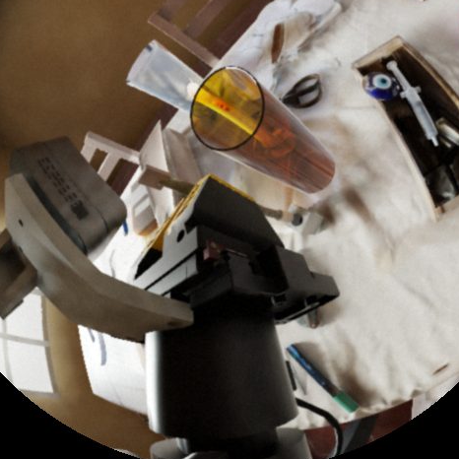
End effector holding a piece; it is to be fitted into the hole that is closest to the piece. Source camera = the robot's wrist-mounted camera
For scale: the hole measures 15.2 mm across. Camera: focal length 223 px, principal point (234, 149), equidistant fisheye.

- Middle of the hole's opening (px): (296, 219)
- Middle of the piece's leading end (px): (290, 217)
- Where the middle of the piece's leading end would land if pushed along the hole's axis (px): (290, 217)
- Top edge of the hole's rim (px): (298, 213)
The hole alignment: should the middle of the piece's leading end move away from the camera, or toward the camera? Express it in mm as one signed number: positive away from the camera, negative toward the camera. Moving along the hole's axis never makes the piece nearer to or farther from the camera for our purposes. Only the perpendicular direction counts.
-8.5
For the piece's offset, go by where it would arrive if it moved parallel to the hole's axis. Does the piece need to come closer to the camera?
Yes.
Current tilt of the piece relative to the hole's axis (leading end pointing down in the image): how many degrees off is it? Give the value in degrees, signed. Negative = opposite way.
0
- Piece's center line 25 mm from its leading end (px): (278, 215)
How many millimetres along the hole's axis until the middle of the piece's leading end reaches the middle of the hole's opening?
Can't tell exactly from this far: roughly 0 to 14 mm. A closer look would settle it.
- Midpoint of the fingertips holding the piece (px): (199, 192)
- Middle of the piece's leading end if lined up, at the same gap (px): (296, 219)
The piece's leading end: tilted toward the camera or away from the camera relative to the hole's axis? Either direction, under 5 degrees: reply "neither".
neither
